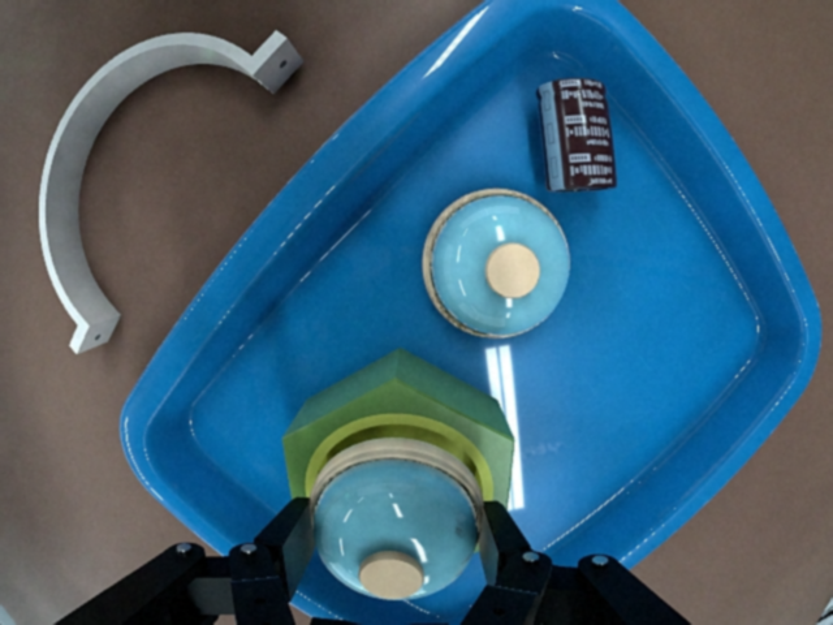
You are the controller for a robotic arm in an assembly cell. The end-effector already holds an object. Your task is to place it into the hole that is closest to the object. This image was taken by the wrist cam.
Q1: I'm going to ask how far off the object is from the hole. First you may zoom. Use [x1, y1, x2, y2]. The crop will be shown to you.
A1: [260, 270, 590, 600]
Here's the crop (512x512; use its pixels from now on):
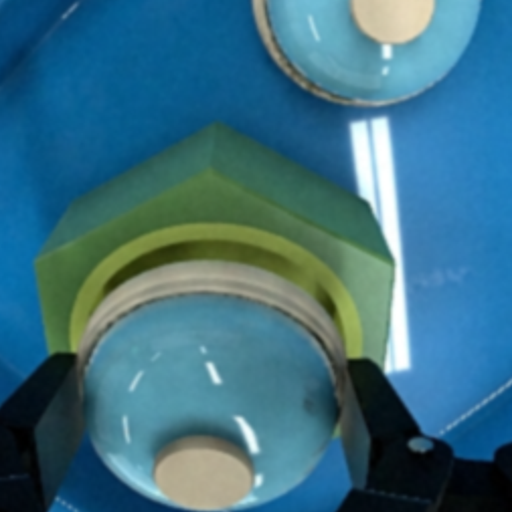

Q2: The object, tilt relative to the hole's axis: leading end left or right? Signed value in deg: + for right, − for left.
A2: 0

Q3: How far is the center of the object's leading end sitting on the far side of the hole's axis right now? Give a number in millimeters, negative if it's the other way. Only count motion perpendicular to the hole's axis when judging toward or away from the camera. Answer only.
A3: -4

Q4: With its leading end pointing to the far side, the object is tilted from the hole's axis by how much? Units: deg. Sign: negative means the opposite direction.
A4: 0

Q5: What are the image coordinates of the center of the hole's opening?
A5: (214, 353)

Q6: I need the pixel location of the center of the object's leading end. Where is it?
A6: (212, 371)

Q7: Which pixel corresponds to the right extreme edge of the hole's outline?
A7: (344, 360)

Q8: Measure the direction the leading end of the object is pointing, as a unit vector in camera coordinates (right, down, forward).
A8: [0.01, -0.19, 0.98]

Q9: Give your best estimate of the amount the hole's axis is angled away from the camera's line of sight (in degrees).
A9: 36°

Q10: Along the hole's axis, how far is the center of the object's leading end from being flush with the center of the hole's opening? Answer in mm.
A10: 14 mm

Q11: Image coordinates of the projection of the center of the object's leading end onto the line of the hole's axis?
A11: (212, 384)

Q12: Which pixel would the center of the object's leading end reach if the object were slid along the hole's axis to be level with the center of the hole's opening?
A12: (215, 340)
